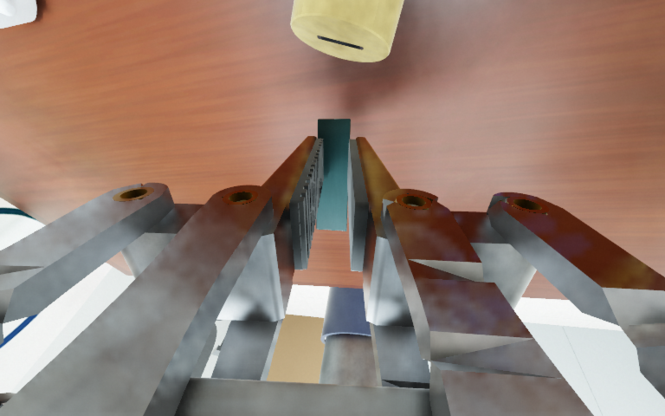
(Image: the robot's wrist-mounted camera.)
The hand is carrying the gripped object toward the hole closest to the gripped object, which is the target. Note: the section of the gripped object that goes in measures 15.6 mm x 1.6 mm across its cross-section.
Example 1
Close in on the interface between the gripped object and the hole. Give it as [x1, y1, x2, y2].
[190, 0, 430, 240]
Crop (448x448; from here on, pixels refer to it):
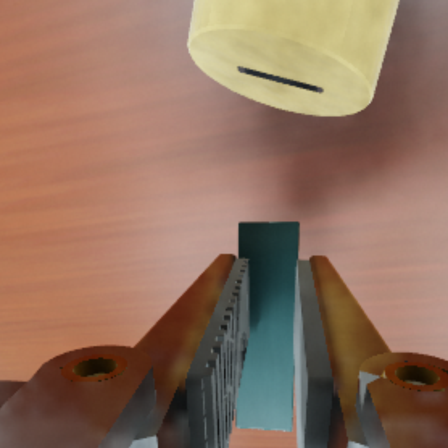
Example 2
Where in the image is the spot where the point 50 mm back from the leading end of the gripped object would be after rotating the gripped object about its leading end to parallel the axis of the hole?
(226, 405)
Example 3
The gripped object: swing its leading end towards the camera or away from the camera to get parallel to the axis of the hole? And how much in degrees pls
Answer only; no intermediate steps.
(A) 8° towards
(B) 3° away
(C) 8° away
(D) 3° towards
A
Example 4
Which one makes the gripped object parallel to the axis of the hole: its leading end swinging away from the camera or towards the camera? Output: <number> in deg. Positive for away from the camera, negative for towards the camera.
-8
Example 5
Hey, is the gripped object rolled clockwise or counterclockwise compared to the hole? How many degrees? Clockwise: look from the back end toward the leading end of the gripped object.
counterclockwise, 7°
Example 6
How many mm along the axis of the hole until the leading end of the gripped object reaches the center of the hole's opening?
29 mm
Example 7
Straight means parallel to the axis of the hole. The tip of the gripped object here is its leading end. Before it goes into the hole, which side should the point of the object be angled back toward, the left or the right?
It should be angled back toward the right.
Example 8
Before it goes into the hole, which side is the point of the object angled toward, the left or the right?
It's angled toward the left.
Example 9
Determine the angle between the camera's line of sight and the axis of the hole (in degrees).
73°
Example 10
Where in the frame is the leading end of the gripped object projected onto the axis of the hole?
(250, 216)
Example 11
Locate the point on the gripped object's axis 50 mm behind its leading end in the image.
(264, 416)
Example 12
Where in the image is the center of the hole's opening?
(280, 79)
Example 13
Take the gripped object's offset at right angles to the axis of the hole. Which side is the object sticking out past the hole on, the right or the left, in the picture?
right
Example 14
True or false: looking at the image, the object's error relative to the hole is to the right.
True
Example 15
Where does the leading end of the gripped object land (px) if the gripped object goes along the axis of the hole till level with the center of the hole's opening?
(298, 92)
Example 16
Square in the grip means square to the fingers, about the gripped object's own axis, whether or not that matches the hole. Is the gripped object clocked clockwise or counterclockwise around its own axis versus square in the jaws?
counterclockwise
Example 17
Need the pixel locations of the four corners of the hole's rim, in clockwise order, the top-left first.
(242, 67), (318, 86), (317, 92), (243, 73)
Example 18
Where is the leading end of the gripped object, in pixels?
(268, 222)
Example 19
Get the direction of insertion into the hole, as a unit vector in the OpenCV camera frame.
[0.24, -0.93, -0.28]
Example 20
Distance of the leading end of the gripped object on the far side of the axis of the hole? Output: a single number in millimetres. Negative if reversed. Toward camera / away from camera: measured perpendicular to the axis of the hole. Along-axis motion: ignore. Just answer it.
4
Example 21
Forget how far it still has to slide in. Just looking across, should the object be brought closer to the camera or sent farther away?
closer
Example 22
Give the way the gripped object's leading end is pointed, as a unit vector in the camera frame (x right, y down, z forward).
[0.02, -0.99, -0.17]
